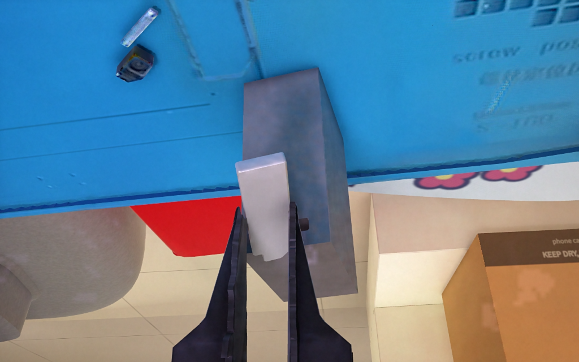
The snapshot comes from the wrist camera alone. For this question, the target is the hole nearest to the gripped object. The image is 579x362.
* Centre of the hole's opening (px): (288, 226)
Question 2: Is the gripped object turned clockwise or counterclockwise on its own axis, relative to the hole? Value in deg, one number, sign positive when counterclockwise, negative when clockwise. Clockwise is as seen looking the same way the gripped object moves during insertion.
14
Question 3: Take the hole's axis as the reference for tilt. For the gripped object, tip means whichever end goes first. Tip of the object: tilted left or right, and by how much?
Left by 12°
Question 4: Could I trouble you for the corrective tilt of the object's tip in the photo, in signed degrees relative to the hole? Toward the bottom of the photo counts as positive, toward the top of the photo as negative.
-10°
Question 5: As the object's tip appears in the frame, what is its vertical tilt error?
Tip tilted down
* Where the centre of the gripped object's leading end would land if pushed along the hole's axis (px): (278, 260)
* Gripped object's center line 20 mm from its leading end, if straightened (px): (249, 224)
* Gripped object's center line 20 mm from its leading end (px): (268, 210)
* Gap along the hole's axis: 3.9 mm
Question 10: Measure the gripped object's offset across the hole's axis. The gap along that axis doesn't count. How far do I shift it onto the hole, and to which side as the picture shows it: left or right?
3.0 mm to the right
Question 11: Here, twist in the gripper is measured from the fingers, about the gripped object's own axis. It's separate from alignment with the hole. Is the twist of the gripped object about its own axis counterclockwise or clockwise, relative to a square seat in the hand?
Counterclockwise
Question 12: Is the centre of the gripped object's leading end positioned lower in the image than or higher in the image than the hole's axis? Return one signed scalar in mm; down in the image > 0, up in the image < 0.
9.9
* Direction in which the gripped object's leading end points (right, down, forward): [0.05, 0.64, 0.76]
